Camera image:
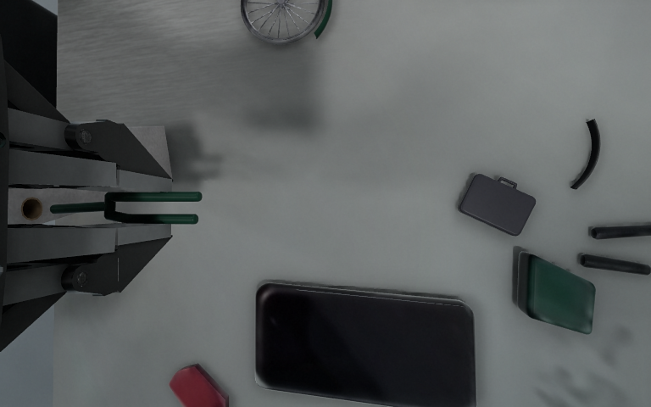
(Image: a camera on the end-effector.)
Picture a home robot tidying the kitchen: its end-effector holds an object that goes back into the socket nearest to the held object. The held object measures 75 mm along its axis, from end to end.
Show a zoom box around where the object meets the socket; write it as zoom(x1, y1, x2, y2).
zoom(0, 130, 140, 270)
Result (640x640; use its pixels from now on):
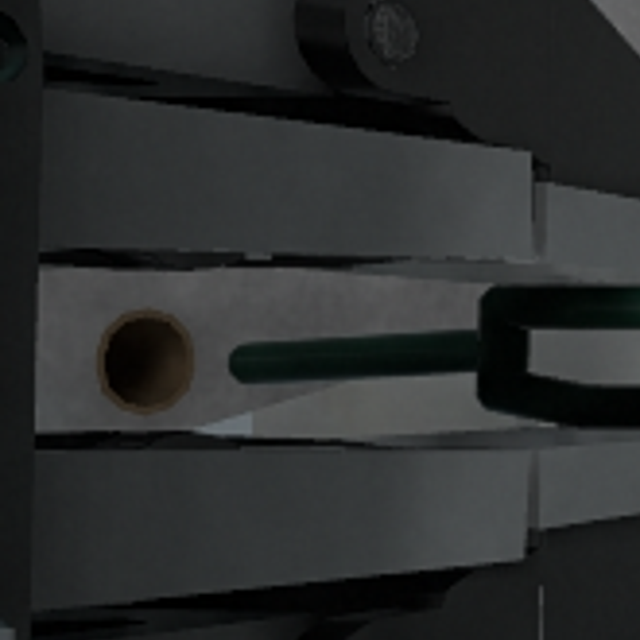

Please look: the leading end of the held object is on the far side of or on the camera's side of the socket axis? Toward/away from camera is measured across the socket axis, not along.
camera's side

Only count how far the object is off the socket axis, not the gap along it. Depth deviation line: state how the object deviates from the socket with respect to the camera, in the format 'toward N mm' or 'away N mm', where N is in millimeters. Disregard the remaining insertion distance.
toward 2 mm

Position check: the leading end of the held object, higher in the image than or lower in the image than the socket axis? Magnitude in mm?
0 mm

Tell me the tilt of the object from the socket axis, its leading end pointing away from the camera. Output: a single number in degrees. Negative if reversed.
1

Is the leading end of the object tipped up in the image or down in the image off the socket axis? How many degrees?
0°
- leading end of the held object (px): (242, 363)
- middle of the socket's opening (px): (147, 361)
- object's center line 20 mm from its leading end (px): (411, 362)
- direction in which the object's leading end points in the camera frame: [-0.99, 0.01, 0.16]
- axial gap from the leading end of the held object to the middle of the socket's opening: 13 mm
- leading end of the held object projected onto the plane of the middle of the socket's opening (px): (131, 365)
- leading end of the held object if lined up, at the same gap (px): (256, 360)
